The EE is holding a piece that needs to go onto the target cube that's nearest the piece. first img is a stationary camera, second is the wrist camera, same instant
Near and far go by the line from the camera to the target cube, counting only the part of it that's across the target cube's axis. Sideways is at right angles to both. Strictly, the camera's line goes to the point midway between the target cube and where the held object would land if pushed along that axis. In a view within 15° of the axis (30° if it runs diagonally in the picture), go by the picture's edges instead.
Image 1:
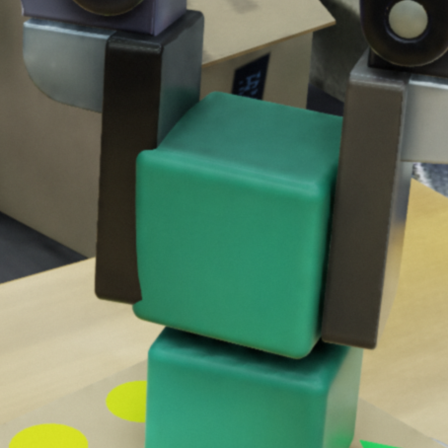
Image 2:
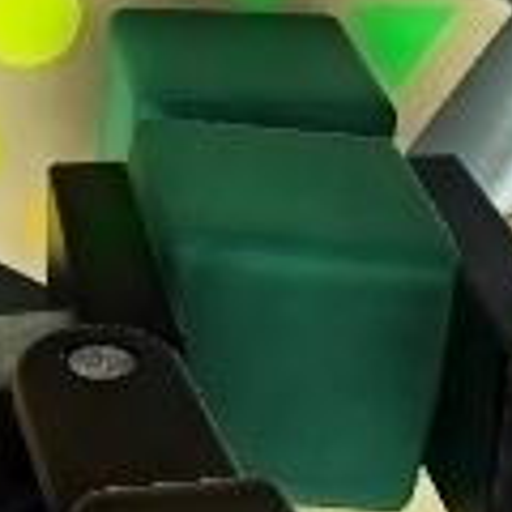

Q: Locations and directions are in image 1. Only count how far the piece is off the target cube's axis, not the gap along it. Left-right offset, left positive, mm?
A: 2 mm
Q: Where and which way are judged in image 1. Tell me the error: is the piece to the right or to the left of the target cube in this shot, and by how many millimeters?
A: To the left, 2 millimeters
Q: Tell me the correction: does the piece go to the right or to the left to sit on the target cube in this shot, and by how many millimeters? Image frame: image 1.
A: To the right, 2 millimeters
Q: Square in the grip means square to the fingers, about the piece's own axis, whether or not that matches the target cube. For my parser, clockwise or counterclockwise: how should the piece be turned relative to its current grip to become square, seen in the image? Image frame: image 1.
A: counterclockwise
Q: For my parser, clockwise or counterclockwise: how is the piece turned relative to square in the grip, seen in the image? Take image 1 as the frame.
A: clockwise
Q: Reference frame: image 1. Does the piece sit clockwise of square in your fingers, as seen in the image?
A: Yes
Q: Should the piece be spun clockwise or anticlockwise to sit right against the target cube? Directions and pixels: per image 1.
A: anticlockwise
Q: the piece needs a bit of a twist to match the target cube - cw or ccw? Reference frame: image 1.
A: ccw
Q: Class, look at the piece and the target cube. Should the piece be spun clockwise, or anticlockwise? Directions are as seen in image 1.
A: anticlockwise
